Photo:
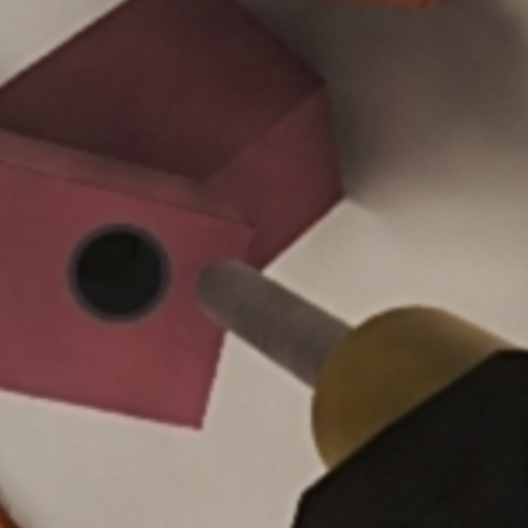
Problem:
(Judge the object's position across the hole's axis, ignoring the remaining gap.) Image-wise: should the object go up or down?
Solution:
Down

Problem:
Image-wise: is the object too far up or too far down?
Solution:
Too far up

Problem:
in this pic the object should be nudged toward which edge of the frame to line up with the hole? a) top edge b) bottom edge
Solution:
b

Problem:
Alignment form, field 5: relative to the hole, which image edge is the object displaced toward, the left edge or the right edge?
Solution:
Right edge

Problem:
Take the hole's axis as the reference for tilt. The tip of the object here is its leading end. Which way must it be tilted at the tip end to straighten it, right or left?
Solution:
right

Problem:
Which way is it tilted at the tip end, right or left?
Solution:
left
